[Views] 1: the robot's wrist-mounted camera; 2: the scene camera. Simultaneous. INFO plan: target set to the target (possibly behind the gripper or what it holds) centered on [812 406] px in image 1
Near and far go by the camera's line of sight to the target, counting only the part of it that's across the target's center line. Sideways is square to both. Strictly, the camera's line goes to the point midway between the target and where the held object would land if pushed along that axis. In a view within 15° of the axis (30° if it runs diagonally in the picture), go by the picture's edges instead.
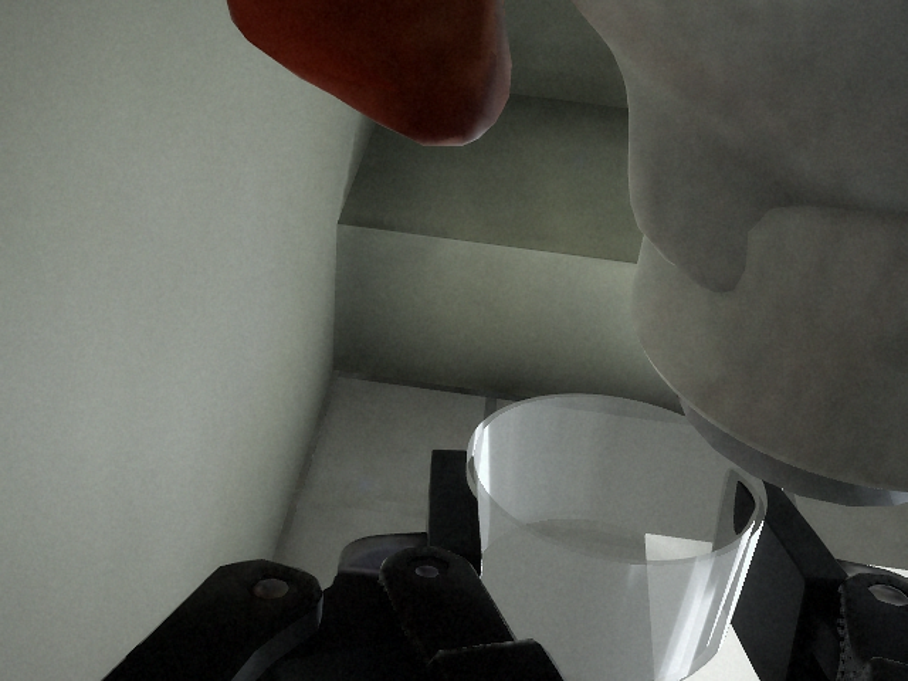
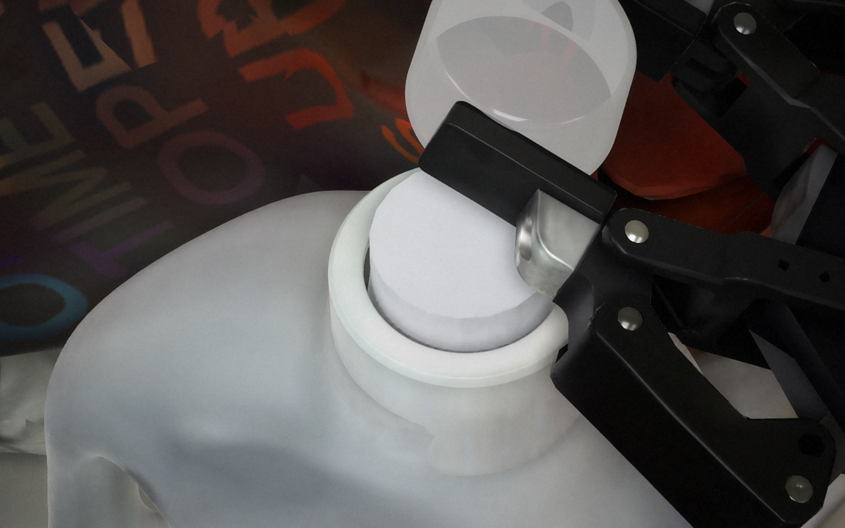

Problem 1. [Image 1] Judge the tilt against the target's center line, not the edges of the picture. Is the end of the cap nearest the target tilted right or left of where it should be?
left
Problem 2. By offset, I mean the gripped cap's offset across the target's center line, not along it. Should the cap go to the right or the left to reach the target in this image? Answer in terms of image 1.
The right
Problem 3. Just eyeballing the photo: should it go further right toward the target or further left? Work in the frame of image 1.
It should go further right.
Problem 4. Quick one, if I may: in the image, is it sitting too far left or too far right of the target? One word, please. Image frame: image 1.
left
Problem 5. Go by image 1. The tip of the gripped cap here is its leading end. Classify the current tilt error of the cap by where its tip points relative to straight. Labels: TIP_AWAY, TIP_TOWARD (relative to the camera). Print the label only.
TIP_AWAY
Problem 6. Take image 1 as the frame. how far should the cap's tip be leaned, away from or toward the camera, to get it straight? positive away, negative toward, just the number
-9°
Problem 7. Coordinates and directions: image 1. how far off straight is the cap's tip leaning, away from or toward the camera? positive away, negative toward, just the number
+9°
